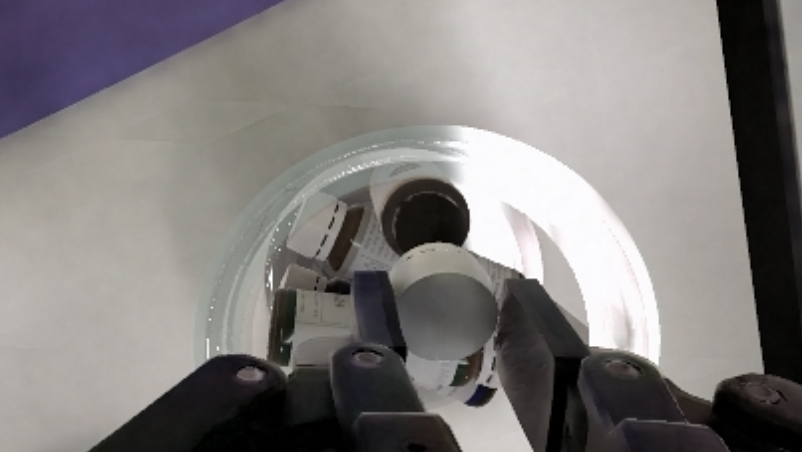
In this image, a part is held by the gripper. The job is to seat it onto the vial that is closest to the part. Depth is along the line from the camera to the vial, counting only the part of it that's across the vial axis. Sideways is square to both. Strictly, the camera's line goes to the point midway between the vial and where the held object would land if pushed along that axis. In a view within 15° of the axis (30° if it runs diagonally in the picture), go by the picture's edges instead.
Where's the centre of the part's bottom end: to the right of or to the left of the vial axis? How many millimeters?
4.7 mm left
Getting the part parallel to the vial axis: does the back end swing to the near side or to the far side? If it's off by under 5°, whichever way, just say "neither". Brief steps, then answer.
If it were straight, the part would be seen about 19° from end-on
It's seen about 31° from end-on
Its back end leans 31 - 19 = 12° to the far side, so its leading end points to the near side
Answer: Near side
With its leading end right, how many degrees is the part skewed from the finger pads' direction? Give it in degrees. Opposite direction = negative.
1
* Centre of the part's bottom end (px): (435, 285)
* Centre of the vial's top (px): (430, 229)
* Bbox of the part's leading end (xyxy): [387, 242, 484, 325]
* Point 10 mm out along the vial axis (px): (435, 239)
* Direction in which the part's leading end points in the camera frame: [0.06, -0.40, 0.92]
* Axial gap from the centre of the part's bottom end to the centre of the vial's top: 35.5 mm
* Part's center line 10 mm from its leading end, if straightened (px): (442, 299)
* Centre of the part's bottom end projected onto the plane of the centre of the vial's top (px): (416, 243)
